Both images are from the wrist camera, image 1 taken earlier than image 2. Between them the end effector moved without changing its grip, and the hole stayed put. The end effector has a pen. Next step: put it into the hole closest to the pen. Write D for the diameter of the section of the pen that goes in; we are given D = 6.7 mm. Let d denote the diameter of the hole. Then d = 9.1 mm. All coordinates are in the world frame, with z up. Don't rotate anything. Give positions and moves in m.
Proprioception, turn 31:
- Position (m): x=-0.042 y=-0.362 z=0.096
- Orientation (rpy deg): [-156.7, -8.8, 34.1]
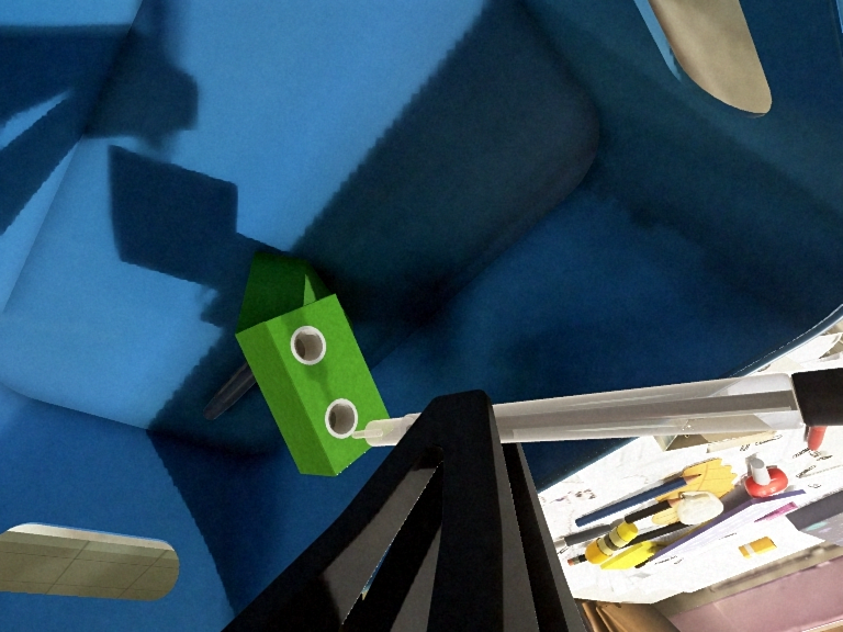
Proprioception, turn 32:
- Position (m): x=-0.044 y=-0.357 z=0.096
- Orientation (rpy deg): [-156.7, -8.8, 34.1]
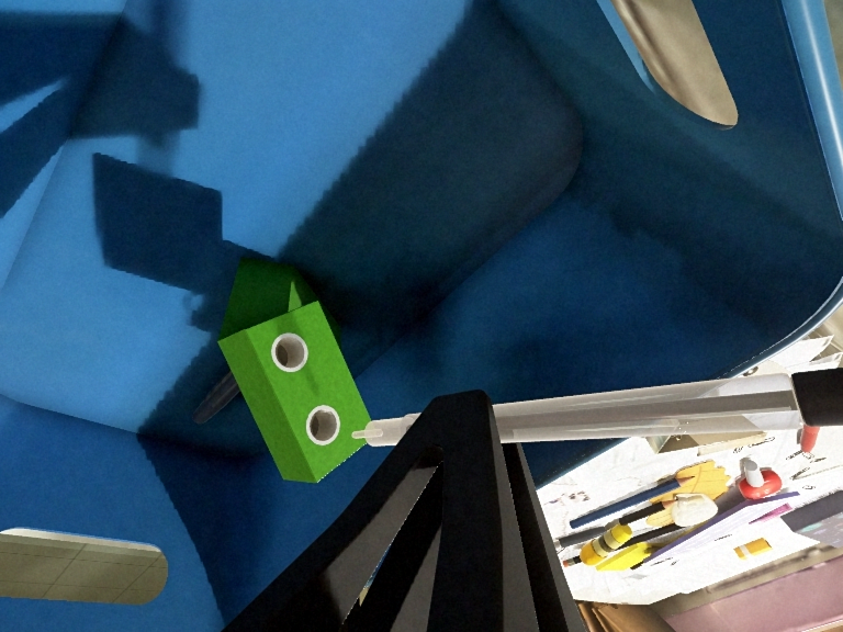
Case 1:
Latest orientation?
[-156.7, -8.8, 34.1]

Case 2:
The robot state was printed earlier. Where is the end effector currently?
x=-0.044 y=-0.357 z=0.096

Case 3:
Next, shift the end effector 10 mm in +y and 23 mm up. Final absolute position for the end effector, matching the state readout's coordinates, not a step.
x=-0.044 y=-0.347 z=0.119
